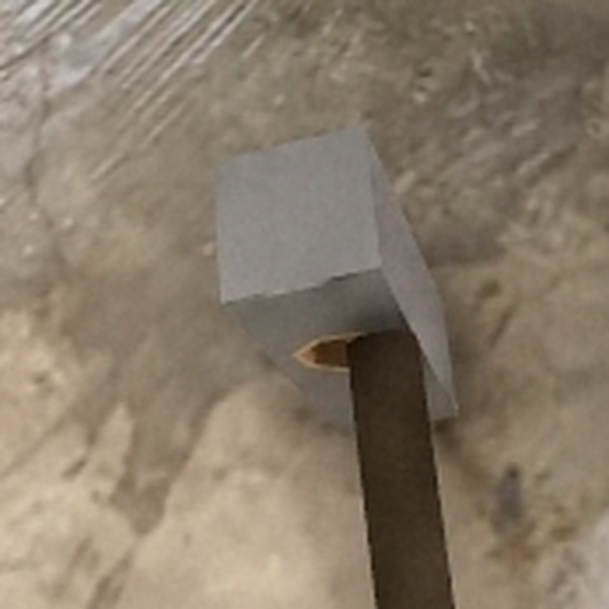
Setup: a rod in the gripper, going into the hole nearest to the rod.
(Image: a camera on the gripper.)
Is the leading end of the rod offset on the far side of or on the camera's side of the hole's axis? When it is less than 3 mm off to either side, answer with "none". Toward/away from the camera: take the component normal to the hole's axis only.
camera's side

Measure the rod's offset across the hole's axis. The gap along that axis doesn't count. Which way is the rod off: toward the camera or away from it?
Toward the camera, 9 mm.
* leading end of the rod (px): x=382, y=343
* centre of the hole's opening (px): x=347, y=352
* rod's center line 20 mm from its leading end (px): x=397, y=460

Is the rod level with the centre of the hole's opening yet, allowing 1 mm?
no
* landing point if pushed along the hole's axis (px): x=380, y=325
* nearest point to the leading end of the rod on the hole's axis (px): x=349, y=369
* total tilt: 0°
